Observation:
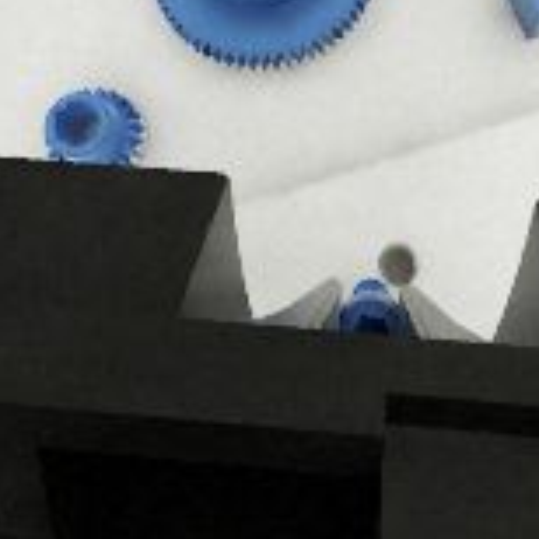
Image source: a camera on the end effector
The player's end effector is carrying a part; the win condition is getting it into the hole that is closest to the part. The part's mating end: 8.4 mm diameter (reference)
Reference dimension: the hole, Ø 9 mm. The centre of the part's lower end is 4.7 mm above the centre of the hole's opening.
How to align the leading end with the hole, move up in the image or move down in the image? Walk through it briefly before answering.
Leading end at x=370, y=298, hole at x=398, y=264
Gap along the axis ≈ 4.7 mm
Pushed straight in, it lands at x=370, y=298
Its miss has a component of 33.9 px down in the image
Scale that way ≈ 4.96 px/mm
Offset = 33.9 / 4.96 = 6.8 mm
=> Up

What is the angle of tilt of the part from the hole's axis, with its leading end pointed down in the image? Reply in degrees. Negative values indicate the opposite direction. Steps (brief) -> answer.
Leading end at x=370, y=298
20 mm back along its center line: x=368, y=322
If it were straight, that would be at x=370, y=297
The difference has a component of 25.1 px down in the image
At about 5.84 px/mm, that's 25.1 / 5.84 = 4.3 mm
Its back end leans asin(4.3 / 20) = 12° that way, so its leading end points up in the image
=> -12

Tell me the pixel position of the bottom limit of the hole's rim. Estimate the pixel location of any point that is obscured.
x=399, y=286

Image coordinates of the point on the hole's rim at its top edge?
x=398, y=242

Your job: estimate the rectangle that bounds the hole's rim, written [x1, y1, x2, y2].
[378, 242, 418, 286]

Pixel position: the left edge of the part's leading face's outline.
x=351, y=297

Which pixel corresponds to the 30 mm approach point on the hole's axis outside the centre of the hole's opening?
x=404, y=257
